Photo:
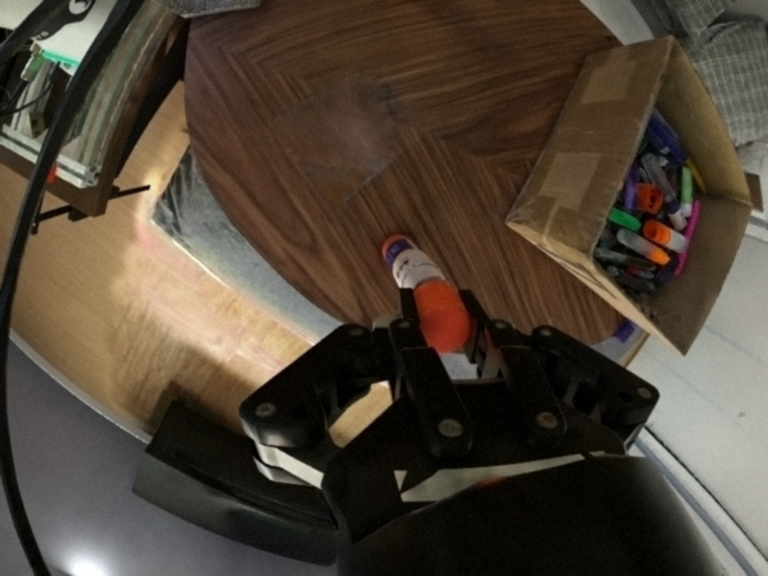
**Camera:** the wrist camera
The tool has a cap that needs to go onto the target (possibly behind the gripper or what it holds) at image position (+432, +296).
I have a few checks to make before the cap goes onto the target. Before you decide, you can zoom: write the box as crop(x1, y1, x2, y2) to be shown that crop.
crop(380, 250, 480, 350)
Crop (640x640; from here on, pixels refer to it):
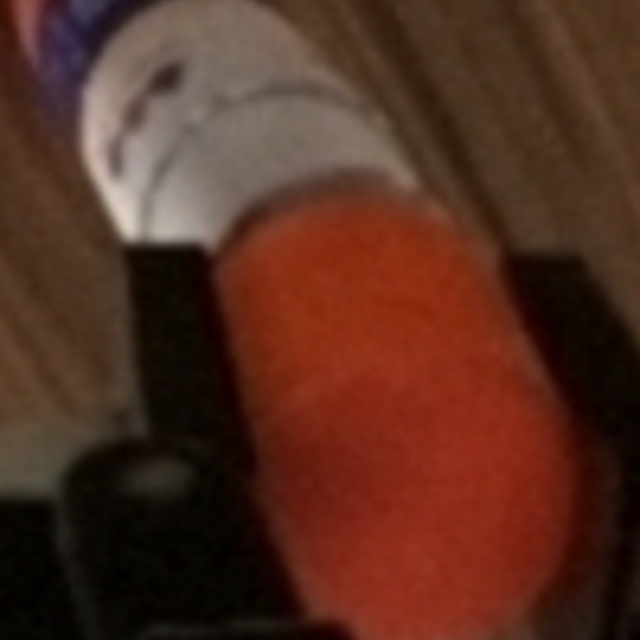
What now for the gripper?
Swing the cap's back end 6° to the right and 3° toward the top of the picture, pivoting on its leading end. Shift the cap 1.7 mm to the right and 0.5 mm toward the top of the picture. Then slide it straight on.
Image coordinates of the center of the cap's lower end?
[346, 350]
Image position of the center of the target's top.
[335, 299]
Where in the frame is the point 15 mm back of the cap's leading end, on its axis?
[380, 444]
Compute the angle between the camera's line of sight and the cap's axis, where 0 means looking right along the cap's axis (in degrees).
30
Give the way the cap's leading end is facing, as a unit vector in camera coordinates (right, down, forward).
[-0.04, -0.42, 0.91]
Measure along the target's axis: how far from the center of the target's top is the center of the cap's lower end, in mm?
8.9 mm
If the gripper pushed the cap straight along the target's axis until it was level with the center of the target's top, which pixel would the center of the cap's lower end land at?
[316, 306]
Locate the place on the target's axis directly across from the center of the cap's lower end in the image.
[366, 342]
